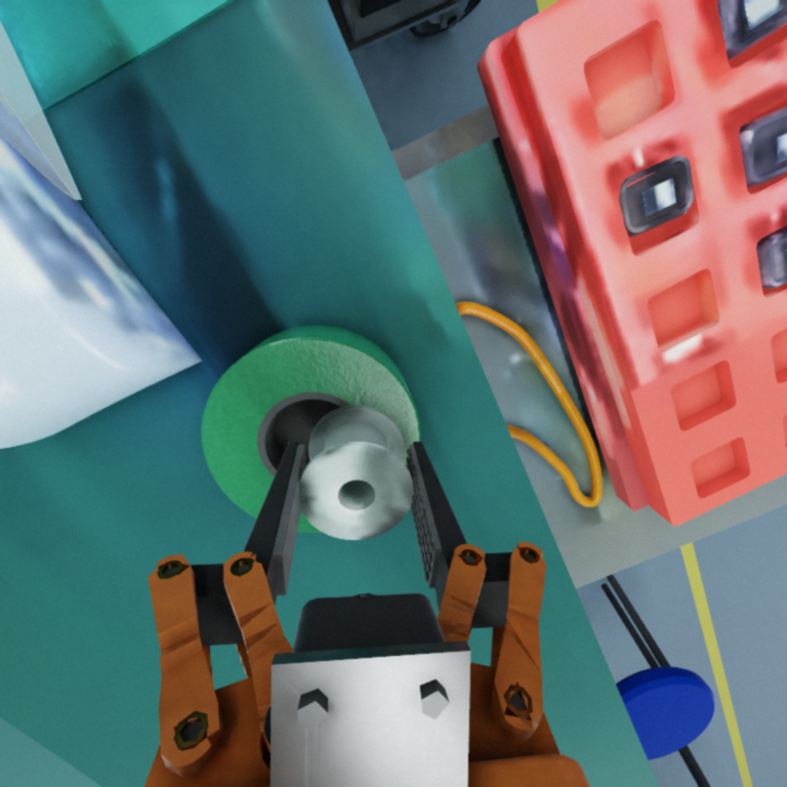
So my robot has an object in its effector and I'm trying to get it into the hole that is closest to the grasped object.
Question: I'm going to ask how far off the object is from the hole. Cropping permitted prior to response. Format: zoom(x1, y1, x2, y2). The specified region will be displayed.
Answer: zoom(210, 290, 550, 630)
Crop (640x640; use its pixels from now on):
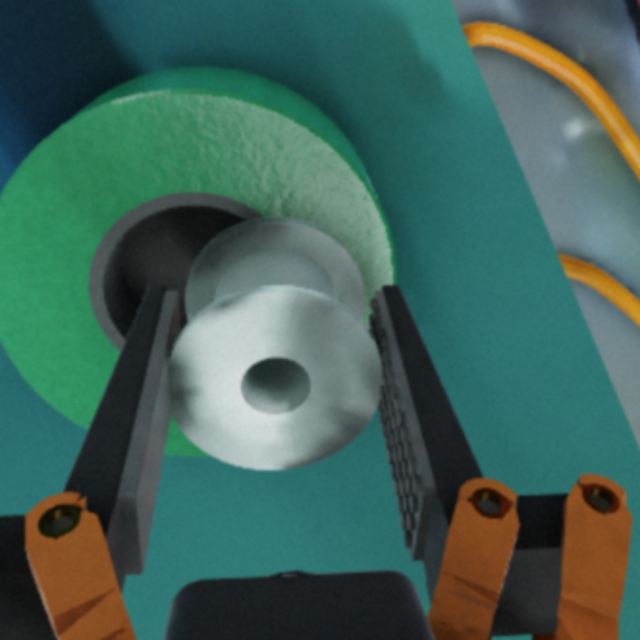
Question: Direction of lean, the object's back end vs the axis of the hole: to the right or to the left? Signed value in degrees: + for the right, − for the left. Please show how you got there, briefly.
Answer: Leading end at (276, 296)
30 mm back along its center line: (275, 361)
If it were straight, that would be at (276, 354)
The difference has a component of 0.8 px to the right
At about 4.14 px/mm, that's 0.8 / 4.14 = 0.2 mm
Its back end leans asin(0.2 / 30) = 0° that way
Answer: 0
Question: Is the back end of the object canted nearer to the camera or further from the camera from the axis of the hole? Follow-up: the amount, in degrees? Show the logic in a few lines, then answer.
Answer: Leading end at (276, 296)
30 mm back along its center line: (275, 361)
If it were straight, that would be at (276, 354)
The difference has a component of 6.9 px further from the camera
At about 3.63 px/mm, that's 6.9 / 3.63 = 1.9 mm
Its back end leans asin(1.9 / 30) = 4° that way, so its leading end points nearer to the camera
Answer: further, 4 degrees
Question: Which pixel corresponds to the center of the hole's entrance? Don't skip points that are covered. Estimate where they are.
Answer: (196, 290)
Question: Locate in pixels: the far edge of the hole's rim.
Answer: (188, 368)
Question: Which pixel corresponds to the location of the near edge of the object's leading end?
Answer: (287, 216)
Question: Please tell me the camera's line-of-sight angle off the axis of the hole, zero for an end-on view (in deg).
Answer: 27 degrees
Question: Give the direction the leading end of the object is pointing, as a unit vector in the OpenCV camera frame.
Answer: [-0.09, -0.38, 0.92]
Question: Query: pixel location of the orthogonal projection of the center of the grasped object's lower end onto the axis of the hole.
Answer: (195, 295)
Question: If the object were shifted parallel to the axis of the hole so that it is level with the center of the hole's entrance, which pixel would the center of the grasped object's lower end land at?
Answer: (276, 291)
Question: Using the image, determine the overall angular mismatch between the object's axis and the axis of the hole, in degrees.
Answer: 4 degrees
